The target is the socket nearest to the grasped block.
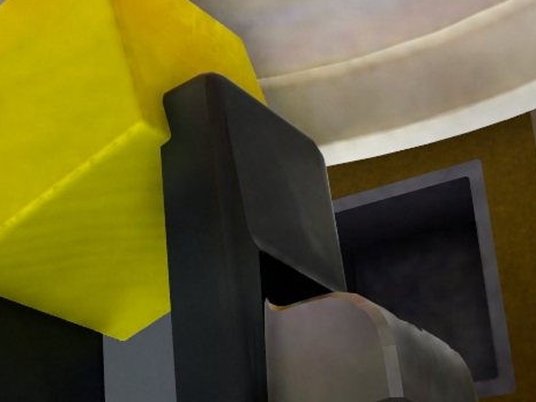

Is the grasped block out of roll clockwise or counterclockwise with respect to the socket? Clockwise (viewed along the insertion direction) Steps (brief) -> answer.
Across its leading end, its midline runs from [102, 244] to [275, 122]
Matched to the socket, that would run from [99, 213] to [281, 154]
So it's rolled about 18° counterclockwise
So: Counterclockwise
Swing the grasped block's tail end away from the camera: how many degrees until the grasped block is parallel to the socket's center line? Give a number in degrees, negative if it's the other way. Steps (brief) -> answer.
If it were straight, the grasped block would be seen about 45° from end-on
It's seen about 45° from end-on
Its tail end leans 45 - 45 = 0°
So: 0
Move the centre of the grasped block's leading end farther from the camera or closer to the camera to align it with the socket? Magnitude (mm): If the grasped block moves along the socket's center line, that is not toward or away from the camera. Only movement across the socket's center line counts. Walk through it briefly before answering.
Leading end at [185, 185], socket at [389, 292]
Gap along the axis ≈ 50.2 mm
Pushed straight in, it lands at [379, 285]
Its miss has a component of 12.0 px farther from the camera
Scale that way ≈ 5.43 px/mm
Offset = 12.0 / 5.43 = 2.2 mm
So: Closer, 2.2 mm
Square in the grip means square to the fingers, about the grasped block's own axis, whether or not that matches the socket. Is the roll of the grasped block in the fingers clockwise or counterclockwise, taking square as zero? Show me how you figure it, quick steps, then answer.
Across its leading end, its midline runs from [102, 244] to [275, 122]
Square in the fingers, that would run from [99, 226] to [280, 140]
So it's rolled about 11° counterclockwise
So: Counterclockwise
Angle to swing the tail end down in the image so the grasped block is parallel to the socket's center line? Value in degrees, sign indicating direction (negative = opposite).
1
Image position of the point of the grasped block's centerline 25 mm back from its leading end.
[47, 112]
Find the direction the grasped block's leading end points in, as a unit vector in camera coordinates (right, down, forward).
[0.63, 0.41, 0.67]
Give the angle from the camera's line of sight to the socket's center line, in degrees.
32 degrees
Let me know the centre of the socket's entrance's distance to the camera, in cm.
17.4 cm
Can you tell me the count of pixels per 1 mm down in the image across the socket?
6.3
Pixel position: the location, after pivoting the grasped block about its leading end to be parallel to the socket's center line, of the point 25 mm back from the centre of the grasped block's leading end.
[47, 114]
